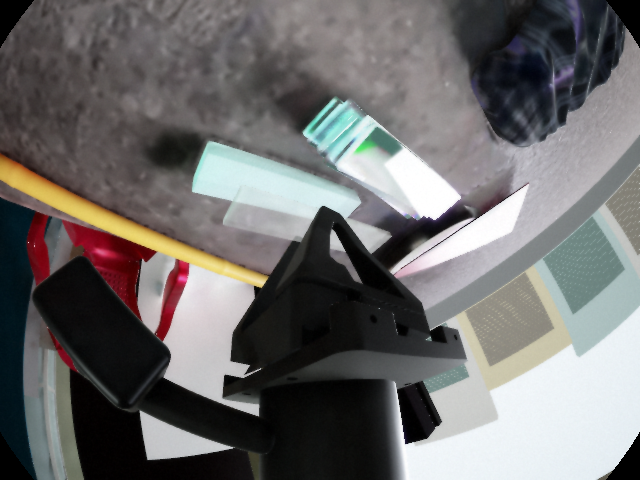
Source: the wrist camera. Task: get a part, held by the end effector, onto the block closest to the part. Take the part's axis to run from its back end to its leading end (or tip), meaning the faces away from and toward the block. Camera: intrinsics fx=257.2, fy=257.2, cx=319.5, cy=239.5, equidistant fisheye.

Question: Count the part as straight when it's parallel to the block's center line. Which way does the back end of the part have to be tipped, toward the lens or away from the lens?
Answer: Away from the lens

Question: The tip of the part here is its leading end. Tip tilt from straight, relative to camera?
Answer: 2° away from the camera.

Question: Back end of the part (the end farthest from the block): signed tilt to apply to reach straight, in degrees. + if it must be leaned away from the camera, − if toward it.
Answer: 2°

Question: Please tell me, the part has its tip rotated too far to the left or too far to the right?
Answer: Too far to the right.

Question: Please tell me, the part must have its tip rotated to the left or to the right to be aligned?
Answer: To the left.

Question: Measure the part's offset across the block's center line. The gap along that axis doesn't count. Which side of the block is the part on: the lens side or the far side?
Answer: the far side

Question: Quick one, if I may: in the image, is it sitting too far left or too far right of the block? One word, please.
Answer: right

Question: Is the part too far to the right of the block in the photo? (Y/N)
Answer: Y
